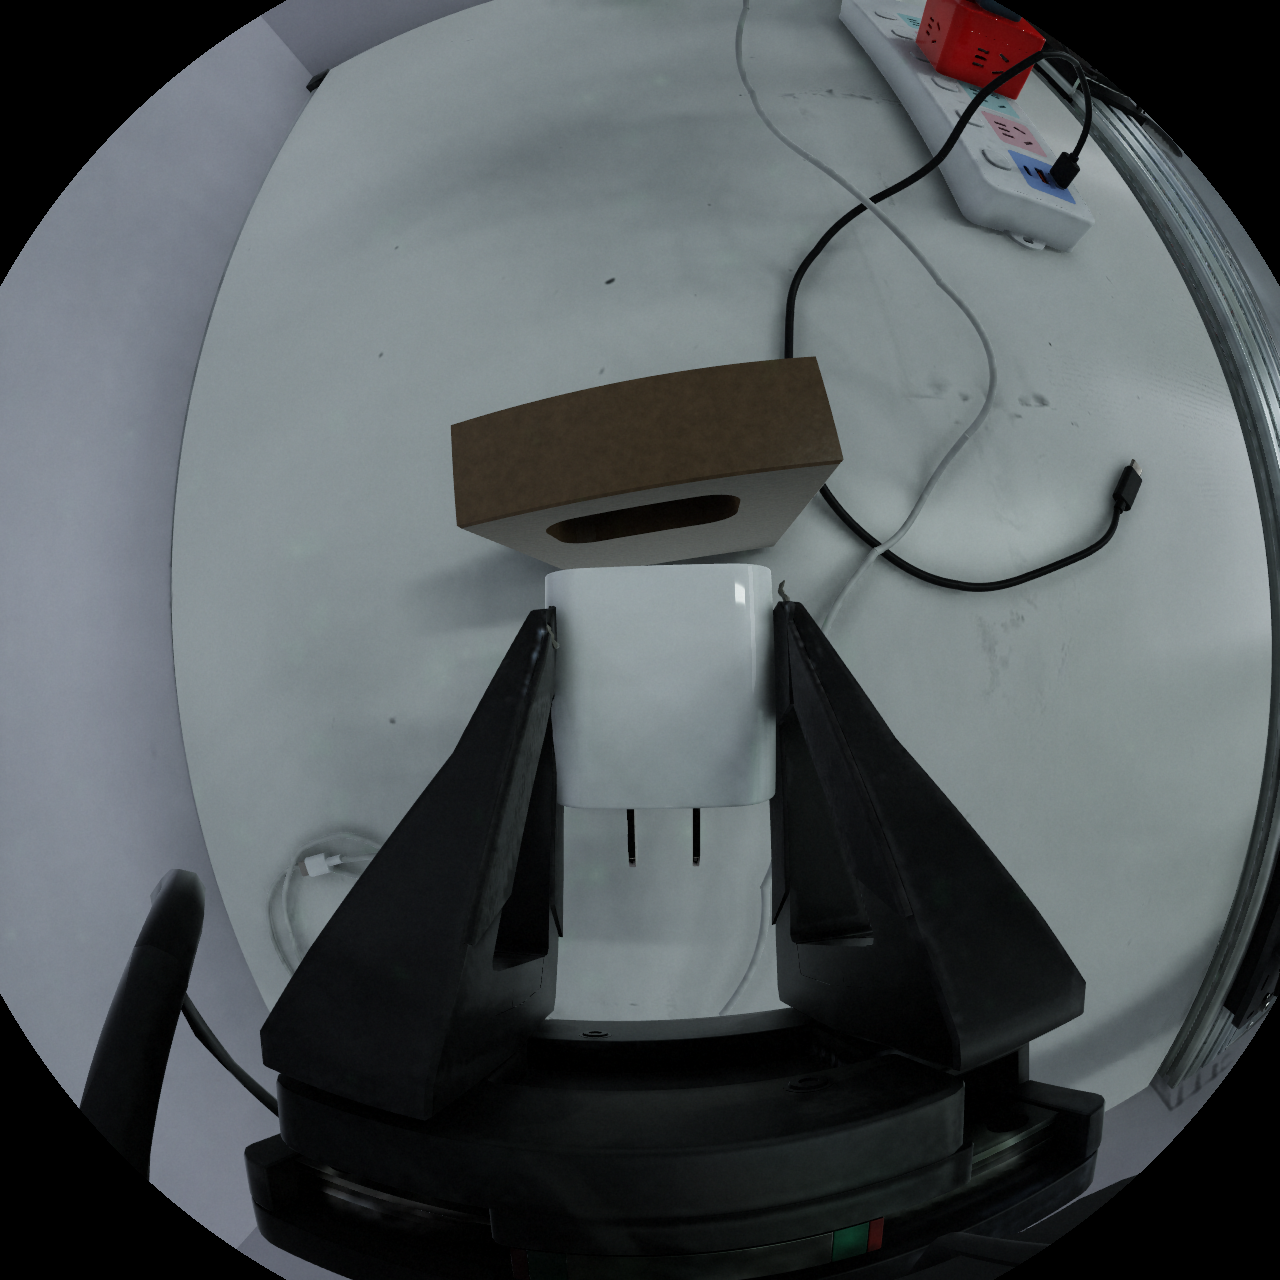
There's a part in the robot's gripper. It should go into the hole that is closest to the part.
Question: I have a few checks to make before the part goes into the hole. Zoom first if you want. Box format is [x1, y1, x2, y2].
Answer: [270, 380, 970, 1080]
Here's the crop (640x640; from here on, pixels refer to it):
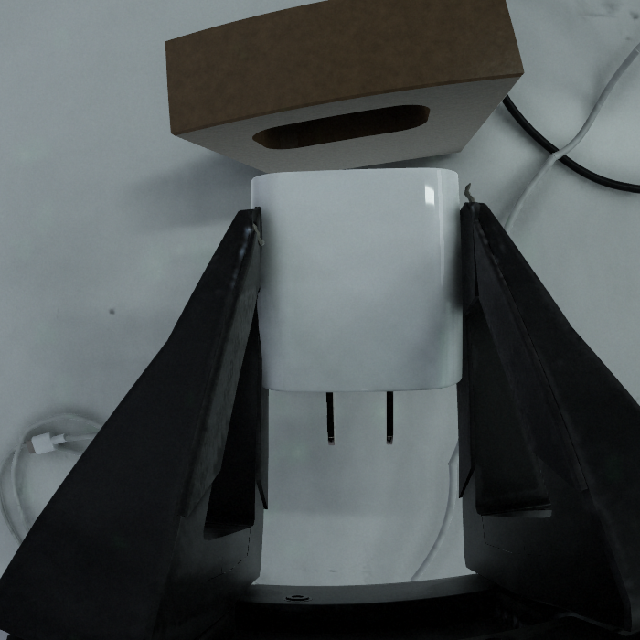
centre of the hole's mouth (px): (342, 128)
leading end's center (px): (355, 180)
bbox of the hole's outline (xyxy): [252, 104, 429, 149]
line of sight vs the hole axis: 76.8°
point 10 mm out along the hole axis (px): (348, 168)
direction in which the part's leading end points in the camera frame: [-0.02, -1.00, 0.04]
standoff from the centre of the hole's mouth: 14.9 mm
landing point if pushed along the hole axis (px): (344, 114)

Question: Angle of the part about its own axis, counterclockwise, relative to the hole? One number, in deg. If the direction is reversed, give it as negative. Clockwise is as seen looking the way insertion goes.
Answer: -4.4

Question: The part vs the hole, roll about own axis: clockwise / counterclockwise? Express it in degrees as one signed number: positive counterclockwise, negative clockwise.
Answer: -4.4

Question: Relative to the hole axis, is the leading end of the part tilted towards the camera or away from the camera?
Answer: away

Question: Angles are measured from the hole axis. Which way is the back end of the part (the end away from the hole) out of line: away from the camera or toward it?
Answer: Toward it

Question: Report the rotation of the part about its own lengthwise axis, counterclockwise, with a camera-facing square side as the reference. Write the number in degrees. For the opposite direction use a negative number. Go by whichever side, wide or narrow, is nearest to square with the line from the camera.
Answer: 1.0

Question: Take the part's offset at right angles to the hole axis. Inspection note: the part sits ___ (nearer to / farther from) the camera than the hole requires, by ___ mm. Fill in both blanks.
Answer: Nearer to, 13.6 mm

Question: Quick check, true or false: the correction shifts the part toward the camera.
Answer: False

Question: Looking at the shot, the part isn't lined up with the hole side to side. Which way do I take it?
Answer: Left

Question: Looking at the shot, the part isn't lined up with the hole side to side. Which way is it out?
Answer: Right

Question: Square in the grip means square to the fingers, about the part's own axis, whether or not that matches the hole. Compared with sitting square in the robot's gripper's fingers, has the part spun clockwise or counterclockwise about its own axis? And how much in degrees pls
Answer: counterclockwise, 3.6°
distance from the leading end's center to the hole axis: 13.6 mm
